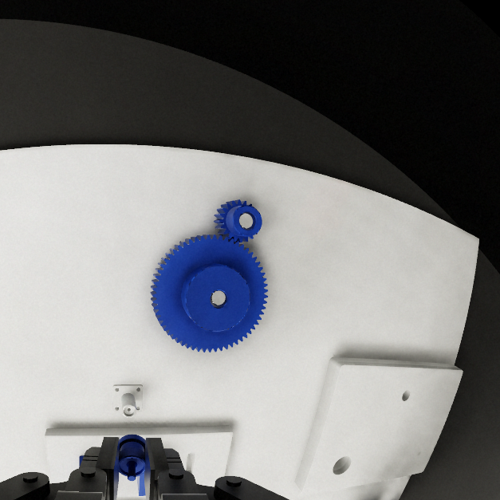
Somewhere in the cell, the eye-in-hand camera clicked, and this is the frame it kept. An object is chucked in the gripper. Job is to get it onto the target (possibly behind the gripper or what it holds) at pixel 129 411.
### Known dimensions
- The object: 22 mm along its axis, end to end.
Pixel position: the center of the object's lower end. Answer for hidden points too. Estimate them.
(132, 445)
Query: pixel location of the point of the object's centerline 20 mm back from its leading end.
(131, 474)
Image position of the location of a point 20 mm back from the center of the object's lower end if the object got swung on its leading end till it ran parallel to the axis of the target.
(135, 471)
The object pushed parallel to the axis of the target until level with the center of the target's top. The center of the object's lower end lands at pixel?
(128, 415)
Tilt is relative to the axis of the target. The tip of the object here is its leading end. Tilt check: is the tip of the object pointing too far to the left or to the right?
right
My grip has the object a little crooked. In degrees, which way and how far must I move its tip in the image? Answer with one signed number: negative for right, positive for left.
5°
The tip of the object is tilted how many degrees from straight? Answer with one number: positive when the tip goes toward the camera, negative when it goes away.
+4°
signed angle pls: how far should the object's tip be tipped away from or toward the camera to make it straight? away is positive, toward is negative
+4°
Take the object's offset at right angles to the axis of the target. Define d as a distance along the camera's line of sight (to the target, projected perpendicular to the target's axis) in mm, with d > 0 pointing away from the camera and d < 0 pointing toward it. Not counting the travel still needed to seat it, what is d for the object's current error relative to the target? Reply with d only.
2.5
